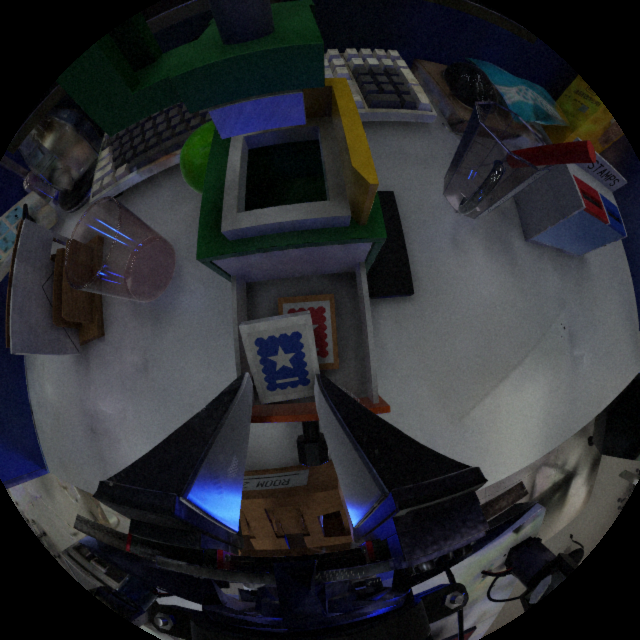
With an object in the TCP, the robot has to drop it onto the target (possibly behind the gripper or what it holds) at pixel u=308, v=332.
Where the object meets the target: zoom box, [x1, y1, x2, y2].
[200, 270, 380, 450]
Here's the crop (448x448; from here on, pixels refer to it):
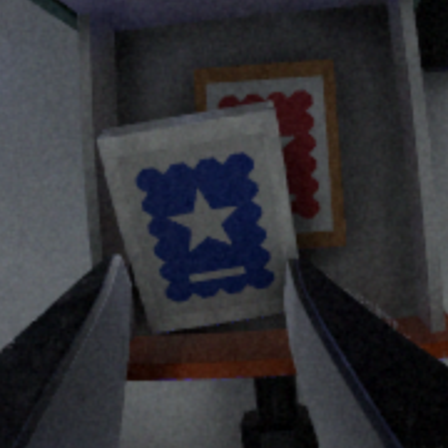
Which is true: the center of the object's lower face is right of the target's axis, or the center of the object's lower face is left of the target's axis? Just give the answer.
left
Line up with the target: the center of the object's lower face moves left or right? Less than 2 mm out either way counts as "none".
right
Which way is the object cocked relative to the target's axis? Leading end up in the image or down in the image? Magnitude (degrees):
up, 22.8°
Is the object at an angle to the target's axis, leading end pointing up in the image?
yes
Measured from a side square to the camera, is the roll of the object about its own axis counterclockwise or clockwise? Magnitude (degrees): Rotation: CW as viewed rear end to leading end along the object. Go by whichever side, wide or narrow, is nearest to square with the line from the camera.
counterclockwise, 12.1°
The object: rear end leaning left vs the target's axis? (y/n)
no
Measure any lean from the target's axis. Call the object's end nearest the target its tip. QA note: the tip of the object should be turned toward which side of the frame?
Right
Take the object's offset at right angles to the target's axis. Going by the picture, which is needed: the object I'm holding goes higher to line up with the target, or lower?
higher
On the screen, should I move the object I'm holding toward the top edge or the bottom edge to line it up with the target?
top
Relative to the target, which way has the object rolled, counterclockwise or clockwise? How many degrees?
counterclockwise, 6.0°
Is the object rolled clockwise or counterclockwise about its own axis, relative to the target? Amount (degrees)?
counterclockwise, 6.0°
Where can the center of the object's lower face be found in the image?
[207, 217]
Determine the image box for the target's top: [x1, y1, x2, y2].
[195, 58, 346, 254]
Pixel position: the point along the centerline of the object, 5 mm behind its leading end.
[207, 229]
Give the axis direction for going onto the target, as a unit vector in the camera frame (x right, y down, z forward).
[0.03, 0.10, 0.99]
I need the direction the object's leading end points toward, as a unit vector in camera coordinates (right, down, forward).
[-0.13, -0.30, 0.95]
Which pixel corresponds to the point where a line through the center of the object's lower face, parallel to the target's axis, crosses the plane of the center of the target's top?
[221, 213]
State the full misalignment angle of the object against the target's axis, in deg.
24.6°
